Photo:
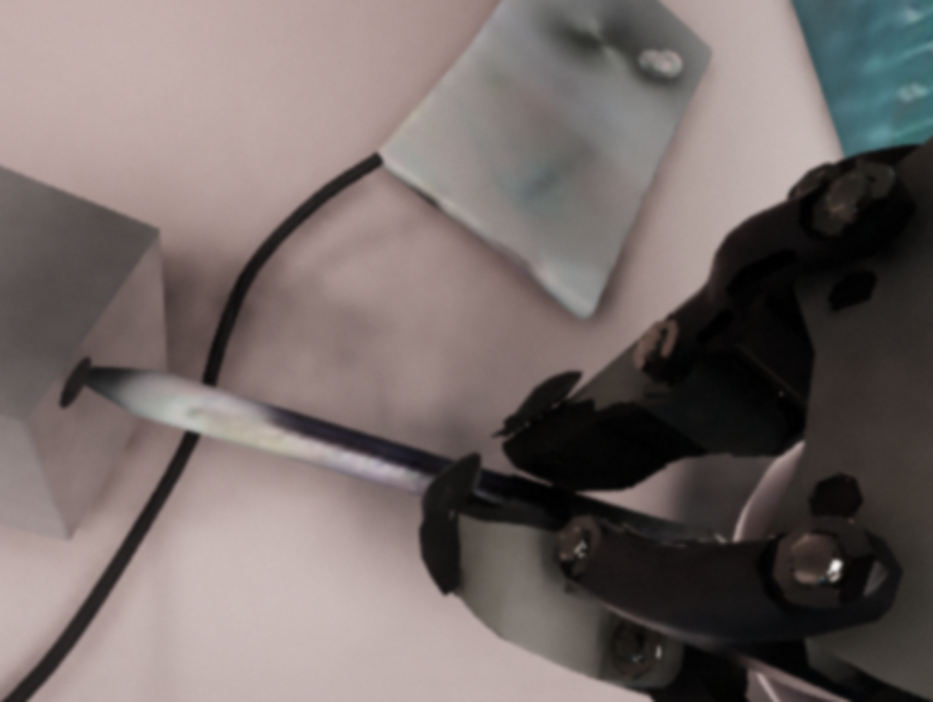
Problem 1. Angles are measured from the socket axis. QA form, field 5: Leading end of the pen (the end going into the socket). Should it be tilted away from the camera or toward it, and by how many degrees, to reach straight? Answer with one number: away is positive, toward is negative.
-6°
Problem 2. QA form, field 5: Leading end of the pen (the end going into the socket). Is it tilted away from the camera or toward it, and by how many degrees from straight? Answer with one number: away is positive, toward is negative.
6°
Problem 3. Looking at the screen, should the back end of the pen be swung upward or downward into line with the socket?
downward
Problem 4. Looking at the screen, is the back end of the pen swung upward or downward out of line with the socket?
upward
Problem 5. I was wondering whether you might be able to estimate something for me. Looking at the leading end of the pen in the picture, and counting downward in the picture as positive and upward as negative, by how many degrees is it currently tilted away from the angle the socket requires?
+2°
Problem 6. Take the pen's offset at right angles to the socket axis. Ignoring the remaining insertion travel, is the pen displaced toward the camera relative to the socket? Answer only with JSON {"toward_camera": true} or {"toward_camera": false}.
{"toward_camera": false}
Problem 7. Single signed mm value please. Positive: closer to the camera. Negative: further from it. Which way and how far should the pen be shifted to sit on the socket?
2.7
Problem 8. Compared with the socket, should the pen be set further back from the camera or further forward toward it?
Further forward
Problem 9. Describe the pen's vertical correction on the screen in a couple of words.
Move it down
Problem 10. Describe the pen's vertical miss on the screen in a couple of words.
Too far up
